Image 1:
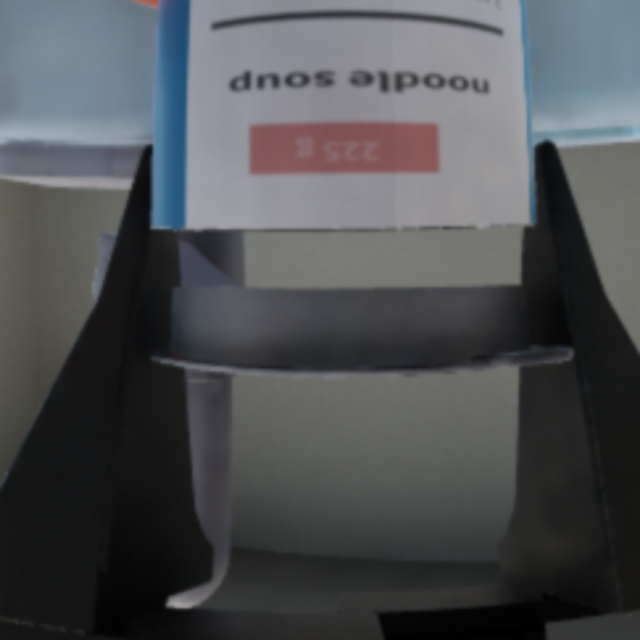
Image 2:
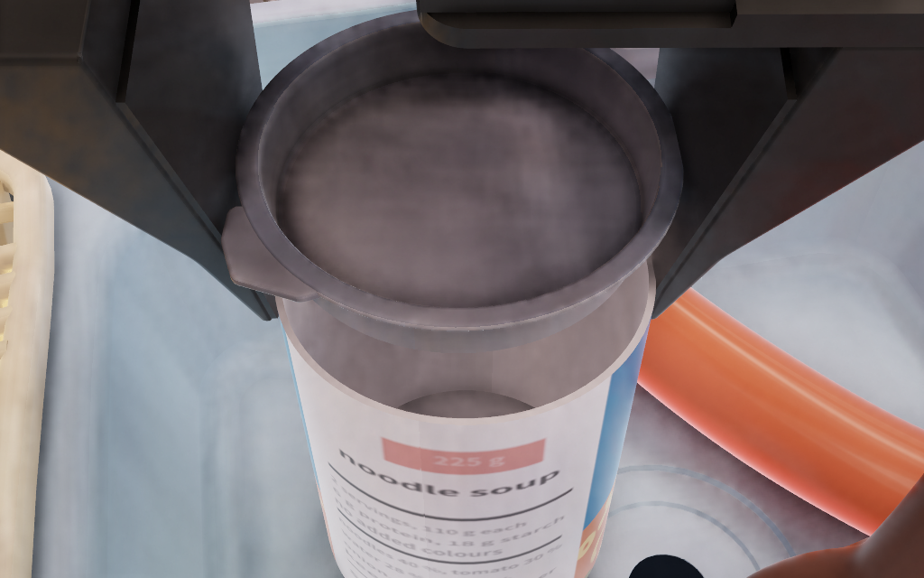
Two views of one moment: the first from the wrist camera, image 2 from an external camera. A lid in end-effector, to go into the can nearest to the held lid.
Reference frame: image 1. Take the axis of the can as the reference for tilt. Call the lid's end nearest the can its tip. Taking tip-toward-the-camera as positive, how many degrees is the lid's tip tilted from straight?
-5 degrees
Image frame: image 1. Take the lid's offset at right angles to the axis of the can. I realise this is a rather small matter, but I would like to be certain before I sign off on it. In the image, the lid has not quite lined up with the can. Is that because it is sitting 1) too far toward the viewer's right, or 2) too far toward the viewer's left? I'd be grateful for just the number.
1
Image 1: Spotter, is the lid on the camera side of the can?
No
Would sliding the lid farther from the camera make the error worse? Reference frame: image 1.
Yes
